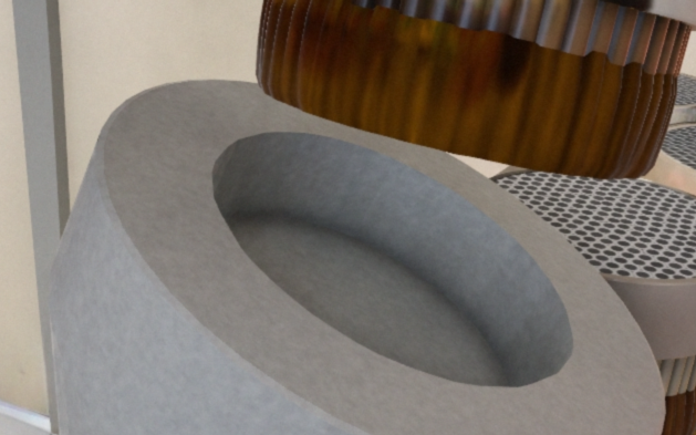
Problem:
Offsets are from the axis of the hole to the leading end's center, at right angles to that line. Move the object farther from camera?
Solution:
Yes
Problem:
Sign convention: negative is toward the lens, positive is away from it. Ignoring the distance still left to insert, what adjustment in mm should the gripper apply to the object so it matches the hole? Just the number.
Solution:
3.0
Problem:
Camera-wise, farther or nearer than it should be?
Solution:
Nearer
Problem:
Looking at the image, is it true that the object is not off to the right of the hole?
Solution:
Yes
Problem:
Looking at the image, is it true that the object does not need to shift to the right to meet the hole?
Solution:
No
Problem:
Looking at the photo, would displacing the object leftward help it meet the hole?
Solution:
No
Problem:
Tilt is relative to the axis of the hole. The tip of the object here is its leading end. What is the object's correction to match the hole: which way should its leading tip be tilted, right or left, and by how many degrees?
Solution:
Left, 16 degrees
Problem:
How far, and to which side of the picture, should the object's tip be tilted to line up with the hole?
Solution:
16° to the left
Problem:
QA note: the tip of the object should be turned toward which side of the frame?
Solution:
Left
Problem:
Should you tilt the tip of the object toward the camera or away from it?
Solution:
away
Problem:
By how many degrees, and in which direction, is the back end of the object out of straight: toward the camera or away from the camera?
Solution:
12°, away from the camera
